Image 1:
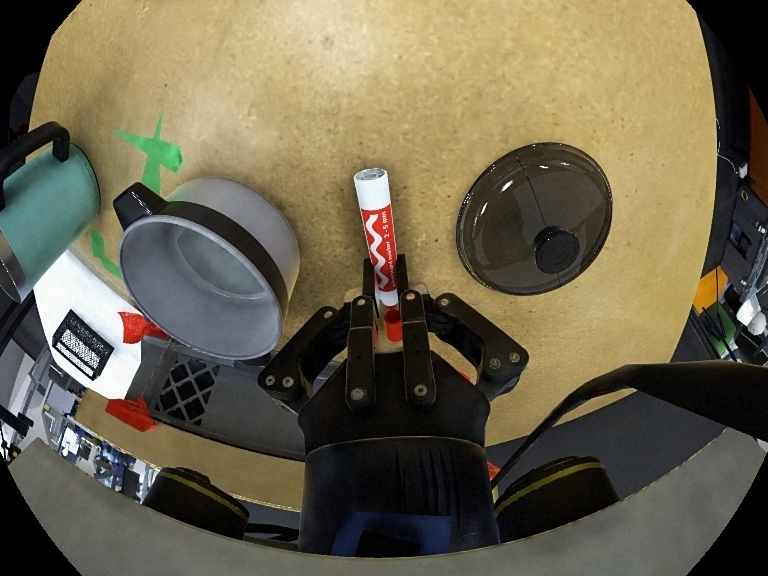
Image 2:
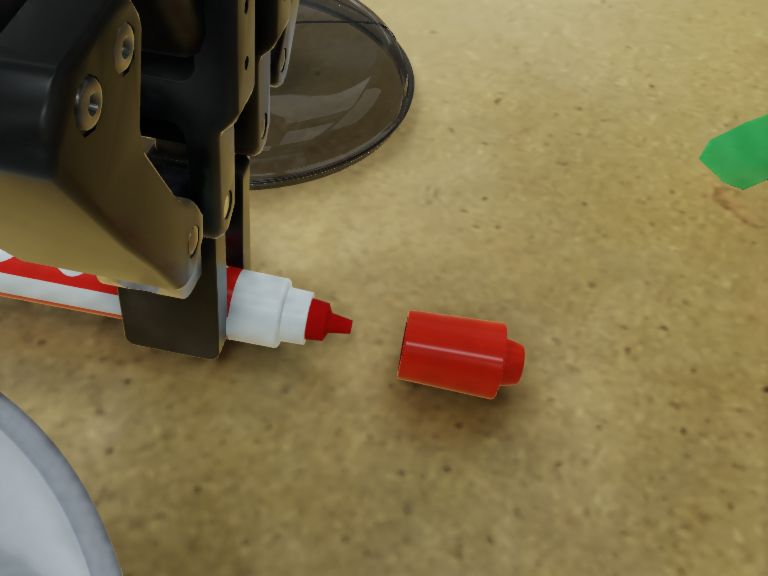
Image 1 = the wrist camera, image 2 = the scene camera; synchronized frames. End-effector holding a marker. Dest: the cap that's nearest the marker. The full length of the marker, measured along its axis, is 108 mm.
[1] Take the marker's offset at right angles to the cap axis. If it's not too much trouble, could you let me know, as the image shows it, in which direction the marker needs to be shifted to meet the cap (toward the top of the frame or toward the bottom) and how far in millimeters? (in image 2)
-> Toward the bottom of the frame, 1.7 mm

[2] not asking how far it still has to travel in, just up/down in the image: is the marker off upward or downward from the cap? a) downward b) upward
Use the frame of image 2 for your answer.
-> b

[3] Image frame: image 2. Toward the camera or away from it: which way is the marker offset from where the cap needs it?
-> Toward

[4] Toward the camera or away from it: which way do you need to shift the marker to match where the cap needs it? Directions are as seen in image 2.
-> Away
